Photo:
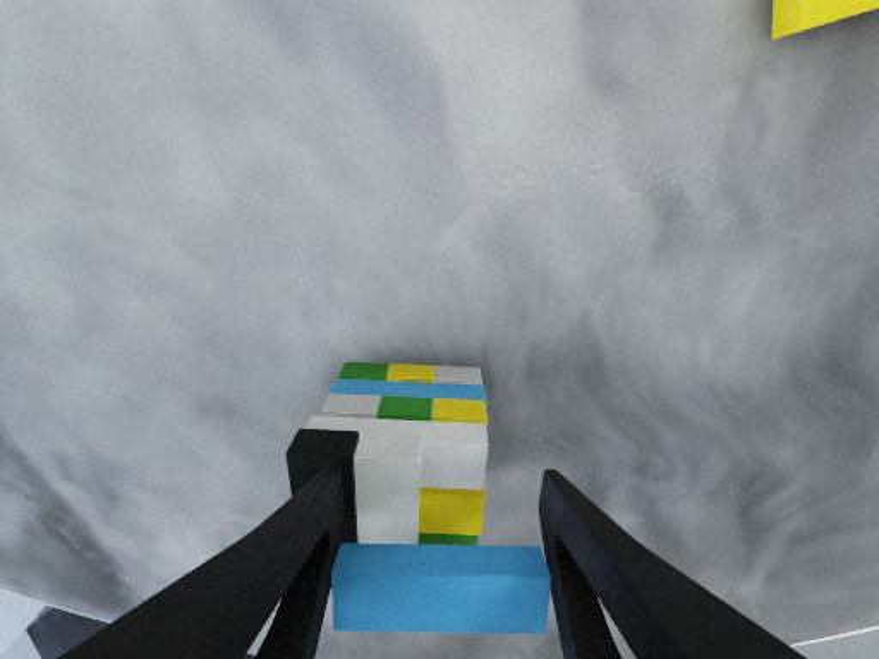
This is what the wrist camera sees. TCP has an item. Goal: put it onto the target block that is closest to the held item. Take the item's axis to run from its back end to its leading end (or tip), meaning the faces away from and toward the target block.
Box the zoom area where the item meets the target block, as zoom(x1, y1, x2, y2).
zoom(250, 329, 580, 659)
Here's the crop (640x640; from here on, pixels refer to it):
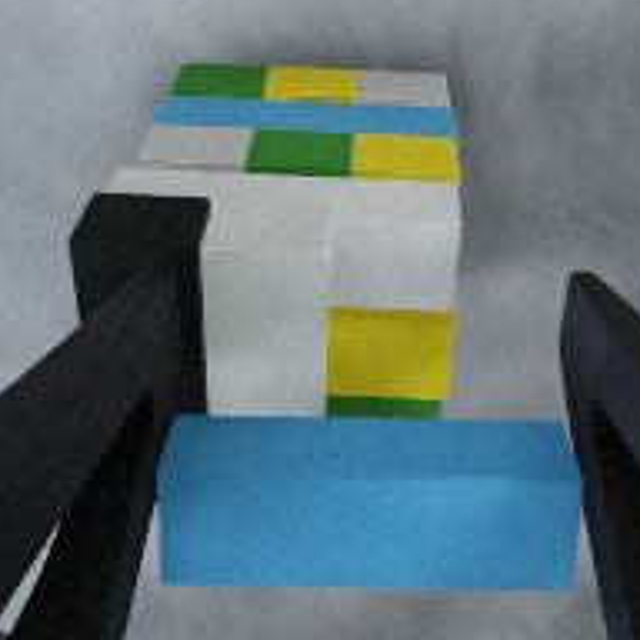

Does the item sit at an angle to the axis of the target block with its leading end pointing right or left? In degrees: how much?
left, 1 degree

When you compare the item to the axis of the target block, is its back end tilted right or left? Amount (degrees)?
right, 1 degree

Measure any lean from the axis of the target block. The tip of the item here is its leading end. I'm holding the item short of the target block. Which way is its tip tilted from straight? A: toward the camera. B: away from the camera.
B

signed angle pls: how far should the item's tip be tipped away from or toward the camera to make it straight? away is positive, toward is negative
-13°
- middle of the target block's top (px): [389, 362]
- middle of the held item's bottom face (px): [368, 469]
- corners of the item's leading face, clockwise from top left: [175, 412], [563, 419], [555, 524], [178, 518]
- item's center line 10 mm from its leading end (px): [368, 533]
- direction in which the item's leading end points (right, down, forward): [0.00, -0.19, 0.98]

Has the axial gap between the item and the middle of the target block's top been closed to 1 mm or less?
no
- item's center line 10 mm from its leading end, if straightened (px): [367, 547]
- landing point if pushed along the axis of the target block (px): [370, 360]
